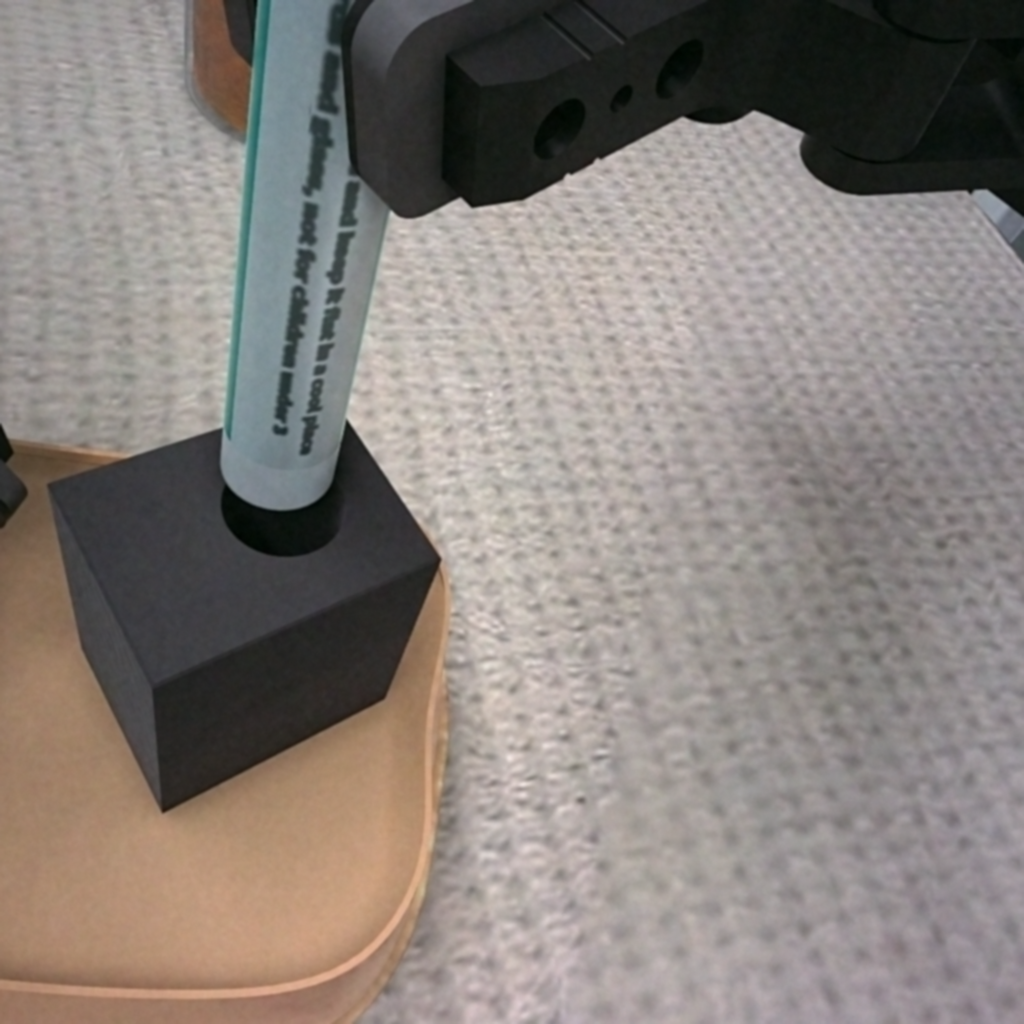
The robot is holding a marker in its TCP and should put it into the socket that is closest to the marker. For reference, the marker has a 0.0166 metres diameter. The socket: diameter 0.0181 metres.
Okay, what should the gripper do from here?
Swing the marker's rear end 3° closer to the camera, pivoting on its leading end. Move the marker 1.7 mm right and 6.1 mm closer to the camera. Then push it straight in.
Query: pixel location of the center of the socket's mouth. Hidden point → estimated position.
(284, 504)
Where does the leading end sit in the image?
(277, 467)
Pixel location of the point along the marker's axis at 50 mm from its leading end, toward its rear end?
(319, 188)
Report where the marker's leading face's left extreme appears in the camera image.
(220, 459)
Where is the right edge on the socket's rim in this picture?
(345, 512)
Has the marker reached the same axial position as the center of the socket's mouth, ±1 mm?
Yes
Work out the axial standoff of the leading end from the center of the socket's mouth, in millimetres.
0.8 mm
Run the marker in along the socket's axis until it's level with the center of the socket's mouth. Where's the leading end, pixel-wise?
(277, 470)
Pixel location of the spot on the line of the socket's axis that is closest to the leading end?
(284, 501)
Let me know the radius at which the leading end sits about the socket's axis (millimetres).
6.3 mm
